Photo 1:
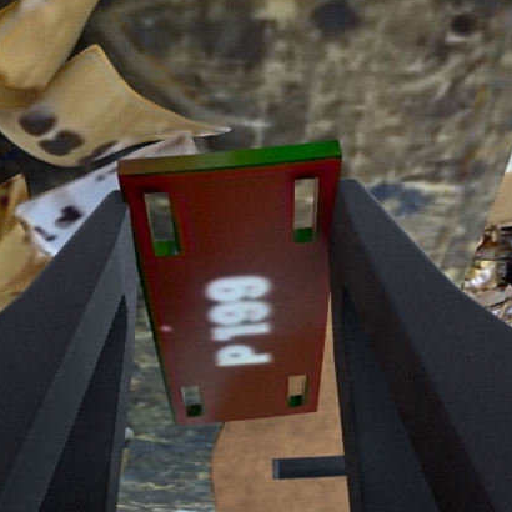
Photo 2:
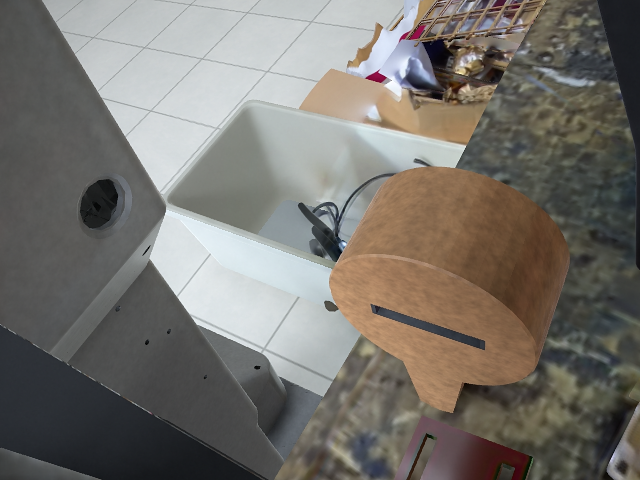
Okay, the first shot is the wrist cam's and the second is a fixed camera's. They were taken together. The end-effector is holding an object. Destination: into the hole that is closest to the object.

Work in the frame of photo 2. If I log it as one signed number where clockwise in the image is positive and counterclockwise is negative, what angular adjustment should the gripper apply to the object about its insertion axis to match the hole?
6°

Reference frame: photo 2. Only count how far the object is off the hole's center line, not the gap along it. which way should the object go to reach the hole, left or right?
left

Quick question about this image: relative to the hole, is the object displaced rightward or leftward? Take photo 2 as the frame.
It's displaced rightward.

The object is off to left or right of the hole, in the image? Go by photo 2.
Right
